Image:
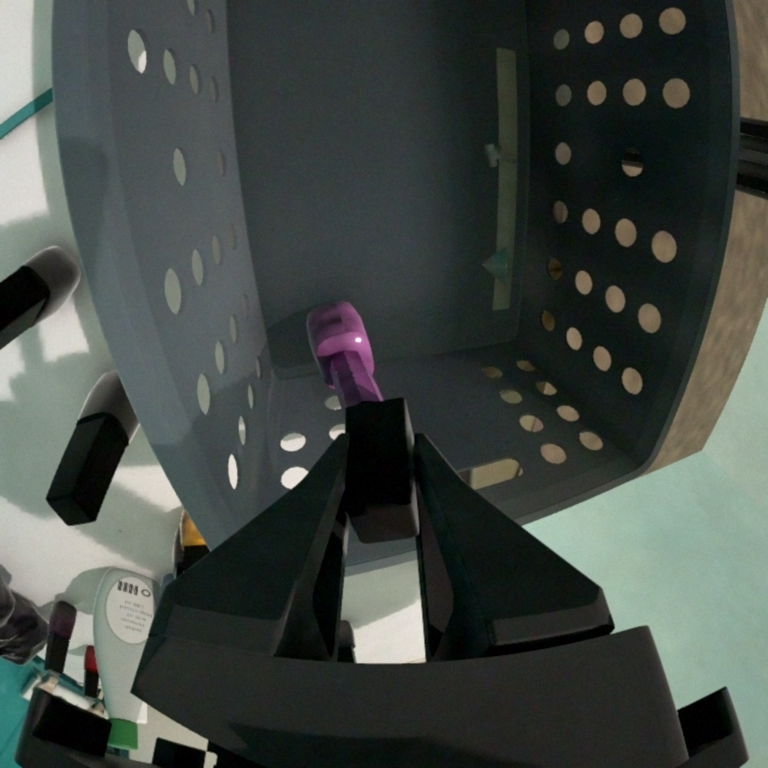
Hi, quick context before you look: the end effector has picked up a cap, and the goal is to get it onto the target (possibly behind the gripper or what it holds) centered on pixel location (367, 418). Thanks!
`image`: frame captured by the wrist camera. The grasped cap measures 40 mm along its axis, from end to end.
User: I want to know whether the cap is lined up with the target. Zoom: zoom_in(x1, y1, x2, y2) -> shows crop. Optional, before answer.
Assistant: zoom_in(290, 380, 490, 580)
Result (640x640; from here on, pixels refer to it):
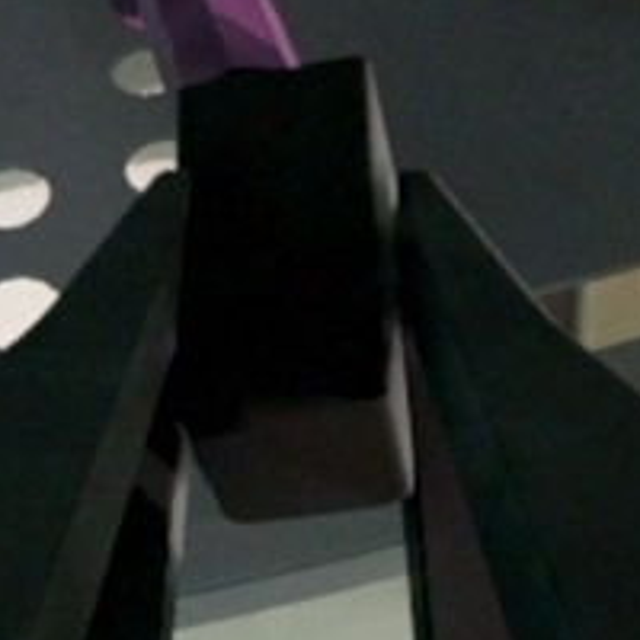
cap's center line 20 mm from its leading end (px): (293, 287)

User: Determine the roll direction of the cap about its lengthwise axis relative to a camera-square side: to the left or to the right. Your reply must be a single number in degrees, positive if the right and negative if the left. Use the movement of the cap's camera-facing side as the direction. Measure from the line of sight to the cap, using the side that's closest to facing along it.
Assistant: -11

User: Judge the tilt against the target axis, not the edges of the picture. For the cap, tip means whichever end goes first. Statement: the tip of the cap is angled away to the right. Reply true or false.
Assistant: true

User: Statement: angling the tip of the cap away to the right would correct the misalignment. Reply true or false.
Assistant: false
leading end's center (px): (289, 145)
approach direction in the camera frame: [-0.26, -0.51, 0.82]

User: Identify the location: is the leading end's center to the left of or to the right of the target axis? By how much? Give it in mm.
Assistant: 3 mm right

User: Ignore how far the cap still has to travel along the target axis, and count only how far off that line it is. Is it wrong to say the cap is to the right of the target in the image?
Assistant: No
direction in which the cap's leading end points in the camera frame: [-0.02, -0.56, 0.83]
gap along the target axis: 5 mm
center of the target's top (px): (248, 123)
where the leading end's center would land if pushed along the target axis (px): (277, 116)

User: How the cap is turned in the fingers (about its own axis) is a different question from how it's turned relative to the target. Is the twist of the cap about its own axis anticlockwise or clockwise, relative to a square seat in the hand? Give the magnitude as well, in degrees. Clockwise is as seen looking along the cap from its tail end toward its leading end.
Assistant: 12° anticlockwise
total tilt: 14°
